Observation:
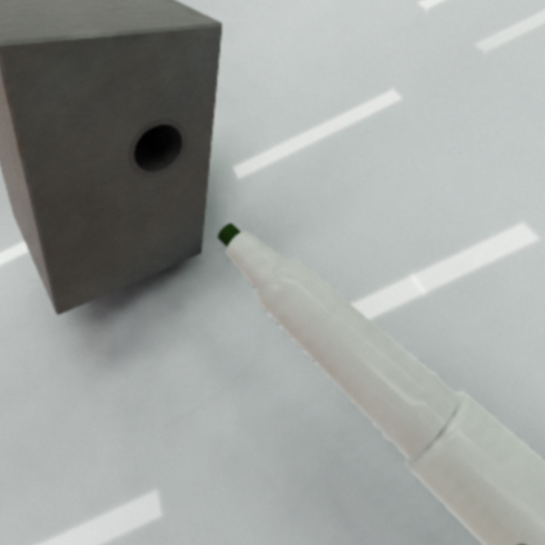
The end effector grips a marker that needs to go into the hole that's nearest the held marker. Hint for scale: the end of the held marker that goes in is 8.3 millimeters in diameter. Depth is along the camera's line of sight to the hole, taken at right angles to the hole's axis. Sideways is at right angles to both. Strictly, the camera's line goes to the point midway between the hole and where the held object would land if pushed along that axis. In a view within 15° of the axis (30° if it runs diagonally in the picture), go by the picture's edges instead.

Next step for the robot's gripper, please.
Swing the marker's tail end 3 degrees left and 11 degrees to the near side, pivoting on its leading end. Shift the marker 2 mm right and 7 mm to the far side. Then push it straight in.
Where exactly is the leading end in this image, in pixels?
(225, 231)
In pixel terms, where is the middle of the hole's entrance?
(159, 148)
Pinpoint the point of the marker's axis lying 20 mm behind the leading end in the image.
(337, 336)
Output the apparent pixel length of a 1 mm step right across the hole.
5.0
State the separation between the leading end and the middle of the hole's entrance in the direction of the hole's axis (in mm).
30
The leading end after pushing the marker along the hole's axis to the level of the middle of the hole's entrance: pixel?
(133, 135)
